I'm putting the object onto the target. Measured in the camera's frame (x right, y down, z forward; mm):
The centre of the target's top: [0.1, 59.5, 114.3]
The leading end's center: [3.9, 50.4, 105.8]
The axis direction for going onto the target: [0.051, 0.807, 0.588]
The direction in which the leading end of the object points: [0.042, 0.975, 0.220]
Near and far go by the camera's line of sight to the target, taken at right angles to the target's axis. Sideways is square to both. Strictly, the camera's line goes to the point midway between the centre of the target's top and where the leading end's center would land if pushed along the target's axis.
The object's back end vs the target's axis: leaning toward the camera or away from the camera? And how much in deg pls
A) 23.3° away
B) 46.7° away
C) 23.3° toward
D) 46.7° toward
A
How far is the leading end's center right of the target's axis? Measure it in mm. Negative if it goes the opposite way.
4.3
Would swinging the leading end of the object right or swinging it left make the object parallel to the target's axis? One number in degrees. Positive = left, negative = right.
-1.7
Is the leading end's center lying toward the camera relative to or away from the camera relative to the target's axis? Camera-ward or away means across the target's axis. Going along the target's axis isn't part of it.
toward
